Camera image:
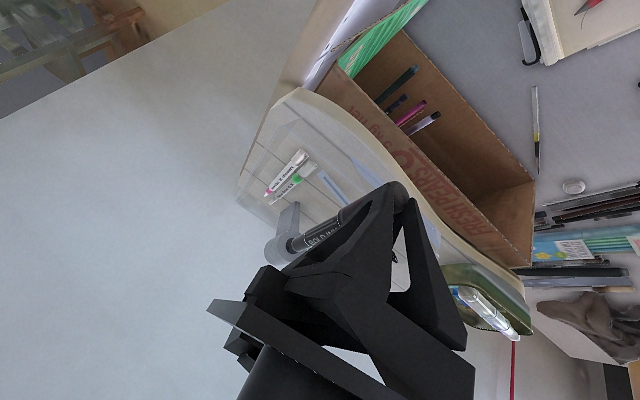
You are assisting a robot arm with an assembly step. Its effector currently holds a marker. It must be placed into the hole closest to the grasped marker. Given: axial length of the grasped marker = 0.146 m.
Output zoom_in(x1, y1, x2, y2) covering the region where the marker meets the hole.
zoom_in(240, 180, 340, 280)
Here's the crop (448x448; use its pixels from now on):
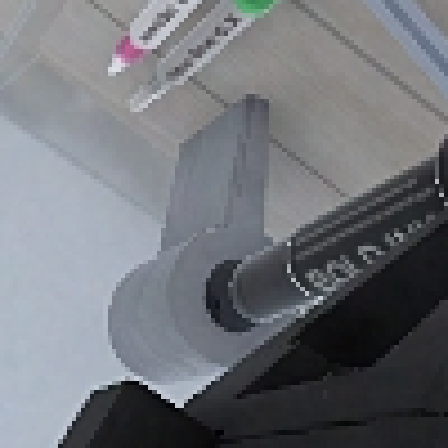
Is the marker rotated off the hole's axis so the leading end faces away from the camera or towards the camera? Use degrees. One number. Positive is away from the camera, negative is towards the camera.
-4
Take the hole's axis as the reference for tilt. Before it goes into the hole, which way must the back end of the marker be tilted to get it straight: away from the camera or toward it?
The back end must be tilted 4° toward the camera.
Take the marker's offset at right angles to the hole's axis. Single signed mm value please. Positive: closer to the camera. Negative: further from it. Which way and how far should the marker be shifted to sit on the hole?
-3.1
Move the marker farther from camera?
Yes
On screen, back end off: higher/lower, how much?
Higher, 3°
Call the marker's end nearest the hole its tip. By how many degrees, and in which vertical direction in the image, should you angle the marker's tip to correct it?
3° up
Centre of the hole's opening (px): [236, 295]
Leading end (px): [251, 291]
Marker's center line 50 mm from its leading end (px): [357, 239]
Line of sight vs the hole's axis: 23 degrees
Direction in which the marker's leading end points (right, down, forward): [-0.51, 0.36, 0.79]
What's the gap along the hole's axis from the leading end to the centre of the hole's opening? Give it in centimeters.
Hard to tell at this size: roughly 0.70 to 3.60 cm. A closer look would help.
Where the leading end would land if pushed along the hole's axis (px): [226, 301]
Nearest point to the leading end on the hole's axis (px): [262, 286]
